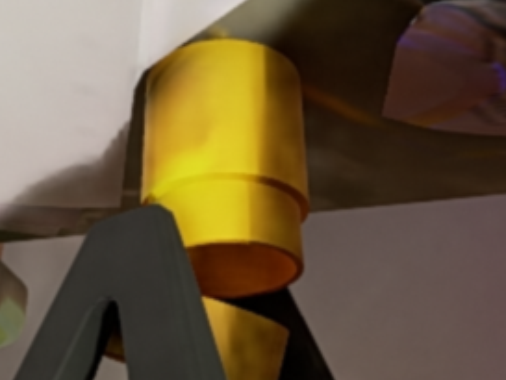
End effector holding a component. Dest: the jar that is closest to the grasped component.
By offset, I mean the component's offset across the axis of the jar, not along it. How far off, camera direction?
3.8 mm too far from the camera.
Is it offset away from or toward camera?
Away
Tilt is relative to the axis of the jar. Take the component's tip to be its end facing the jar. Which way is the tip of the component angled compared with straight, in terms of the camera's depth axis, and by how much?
Toward the camera, 12°
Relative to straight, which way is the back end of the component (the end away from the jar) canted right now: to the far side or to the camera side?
Far side
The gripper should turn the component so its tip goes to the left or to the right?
So the tip goes to the left.
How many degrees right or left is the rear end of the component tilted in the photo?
15° left.
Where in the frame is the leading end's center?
[201, 308]
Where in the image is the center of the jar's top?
[225, 270]
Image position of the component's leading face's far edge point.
[206, 319]
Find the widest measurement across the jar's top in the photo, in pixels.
157
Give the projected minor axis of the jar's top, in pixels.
59
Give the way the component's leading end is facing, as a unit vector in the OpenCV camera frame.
[0.27, -0.92, 0.29]
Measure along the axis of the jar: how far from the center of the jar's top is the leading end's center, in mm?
4.8 mm
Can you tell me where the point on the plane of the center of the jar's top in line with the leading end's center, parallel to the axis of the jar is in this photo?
[201, 279]
